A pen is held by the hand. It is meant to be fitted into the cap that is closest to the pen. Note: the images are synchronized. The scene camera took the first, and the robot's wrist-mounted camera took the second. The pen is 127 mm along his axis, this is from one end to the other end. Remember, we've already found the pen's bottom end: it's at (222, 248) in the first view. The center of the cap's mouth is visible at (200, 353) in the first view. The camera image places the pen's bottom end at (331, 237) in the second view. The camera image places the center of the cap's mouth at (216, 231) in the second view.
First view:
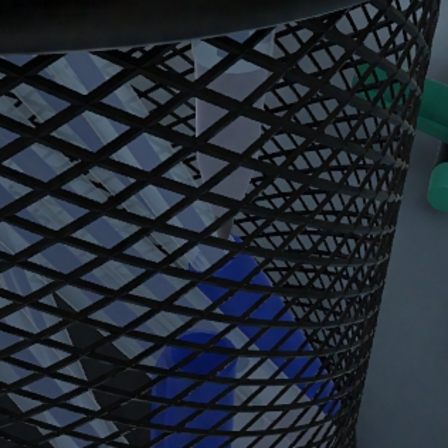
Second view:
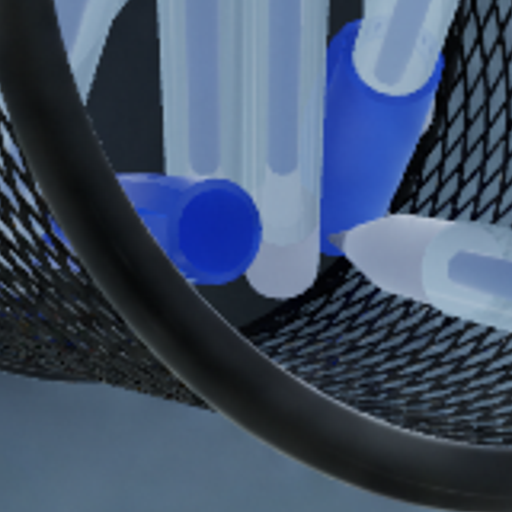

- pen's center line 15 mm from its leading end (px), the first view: (227, 141)
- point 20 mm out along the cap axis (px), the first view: (204, 223)
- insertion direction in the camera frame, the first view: [-0.03, 0.77, 0.63]
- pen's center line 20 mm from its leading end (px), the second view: (436, 262)
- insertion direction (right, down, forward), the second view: [-0.55, -0.03, 0.84]
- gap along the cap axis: 15.0 mm
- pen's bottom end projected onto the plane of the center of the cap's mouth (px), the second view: (248, 232)
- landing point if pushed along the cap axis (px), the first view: (218, 341)
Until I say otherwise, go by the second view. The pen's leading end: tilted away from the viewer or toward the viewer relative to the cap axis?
away
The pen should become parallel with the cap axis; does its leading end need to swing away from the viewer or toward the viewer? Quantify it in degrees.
4 degrees toward
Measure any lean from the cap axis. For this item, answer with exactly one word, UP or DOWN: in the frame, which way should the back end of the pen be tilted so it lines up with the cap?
UP
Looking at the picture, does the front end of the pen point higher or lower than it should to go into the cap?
higher
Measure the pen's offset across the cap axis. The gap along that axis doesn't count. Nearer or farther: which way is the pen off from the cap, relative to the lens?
Farther
